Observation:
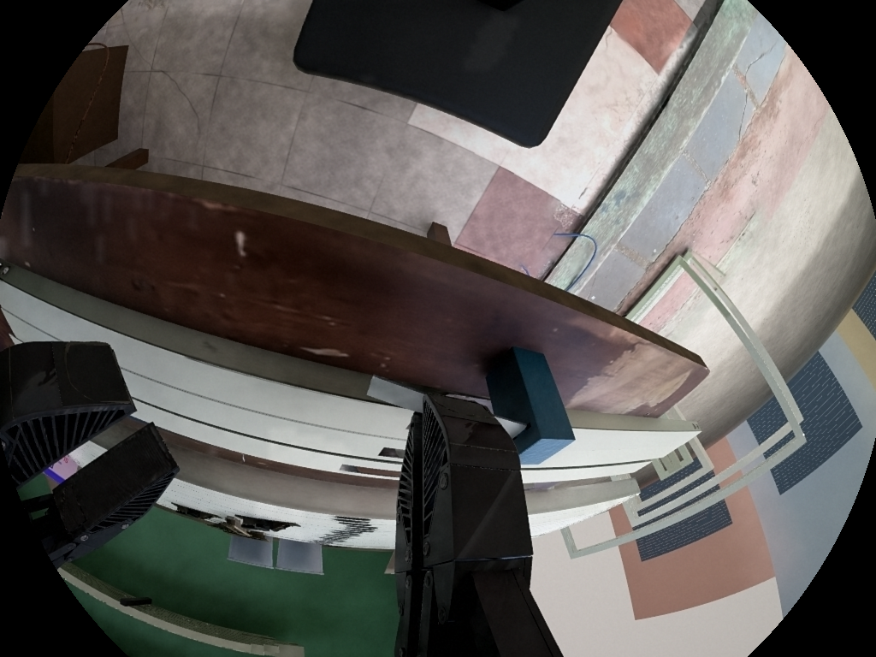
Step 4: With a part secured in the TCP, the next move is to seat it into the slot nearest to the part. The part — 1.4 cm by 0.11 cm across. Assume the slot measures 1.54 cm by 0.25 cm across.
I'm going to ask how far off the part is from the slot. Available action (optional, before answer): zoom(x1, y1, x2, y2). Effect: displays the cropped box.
zoom(480, 380, 580, 480)
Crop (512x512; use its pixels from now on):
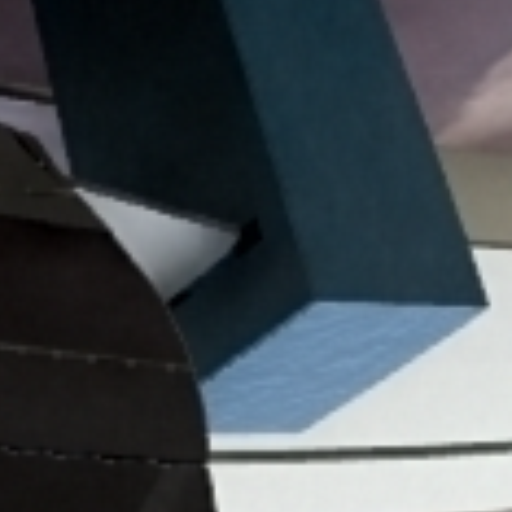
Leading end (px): (203, 269)
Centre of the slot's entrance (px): (212, 265)
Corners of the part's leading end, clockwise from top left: (164, 298), (243, 227), (244, 237), (164, 308)
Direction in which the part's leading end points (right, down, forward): [0.92, 0.35, 0.16]
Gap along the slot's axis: 2.4 mm
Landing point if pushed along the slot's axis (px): (222, 270)
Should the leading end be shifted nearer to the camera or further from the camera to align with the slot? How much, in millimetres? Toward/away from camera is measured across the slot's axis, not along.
Further, 1.7 mm
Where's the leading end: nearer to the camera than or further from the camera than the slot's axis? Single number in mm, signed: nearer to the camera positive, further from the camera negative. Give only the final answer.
1.7
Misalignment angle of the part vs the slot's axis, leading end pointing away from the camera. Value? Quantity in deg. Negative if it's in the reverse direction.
-8.7
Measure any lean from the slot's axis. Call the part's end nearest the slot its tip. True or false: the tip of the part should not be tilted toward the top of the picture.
False
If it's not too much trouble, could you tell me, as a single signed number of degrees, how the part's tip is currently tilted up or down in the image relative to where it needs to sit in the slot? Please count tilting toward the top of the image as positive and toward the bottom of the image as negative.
-9.6°
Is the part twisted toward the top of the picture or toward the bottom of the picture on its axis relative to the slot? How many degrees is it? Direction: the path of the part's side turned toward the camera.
Up, 1.5°
